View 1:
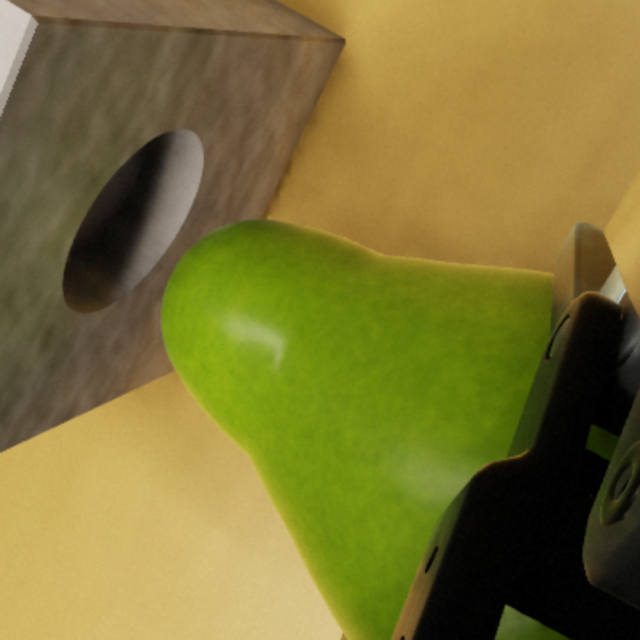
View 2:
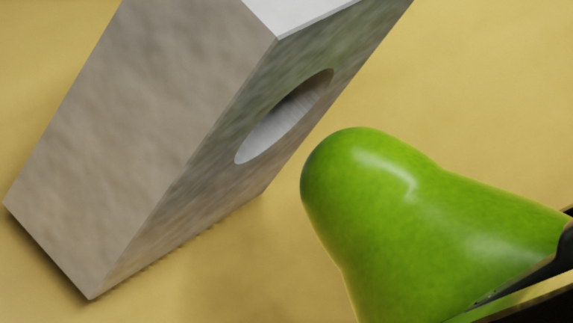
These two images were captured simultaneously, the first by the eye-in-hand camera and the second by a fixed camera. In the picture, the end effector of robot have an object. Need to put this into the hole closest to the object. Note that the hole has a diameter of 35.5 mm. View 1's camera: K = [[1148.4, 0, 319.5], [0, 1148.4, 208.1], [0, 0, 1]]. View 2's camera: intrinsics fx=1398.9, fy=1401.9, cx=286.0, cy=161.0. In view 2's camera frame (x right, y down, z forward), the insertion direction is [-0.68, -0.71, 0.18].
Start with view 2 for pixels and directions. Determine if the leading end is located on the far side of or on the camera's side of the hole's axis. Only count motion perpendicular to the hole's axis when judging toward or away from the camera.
camera's side

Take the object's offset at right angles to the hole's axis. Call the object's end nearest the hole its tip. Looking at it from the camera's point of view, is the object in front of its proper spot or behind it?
front

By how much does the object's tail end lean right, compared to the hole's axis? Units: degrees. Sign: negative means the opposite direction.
1

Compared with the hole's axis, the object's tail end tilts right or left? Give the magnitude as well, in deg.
right, 1°
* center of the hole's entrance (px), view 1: (136, 222)
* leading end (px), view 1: (187, 267)
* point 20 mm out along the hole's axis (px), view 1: (232, 285)
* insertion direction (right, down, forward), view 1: [-0.82, -0.50, 0.29]
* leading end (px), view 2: (320, 146)
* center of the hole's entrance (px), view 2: (284, 116)
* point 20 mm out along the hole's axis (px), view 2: (336, 171)
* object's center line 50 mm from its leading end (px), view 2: (456, 285)
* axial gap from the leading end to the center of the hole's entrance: 12.5 mm
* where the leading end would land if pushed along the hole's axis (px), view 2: (287, 111)
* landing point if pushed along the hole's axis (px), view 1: (127, 228)
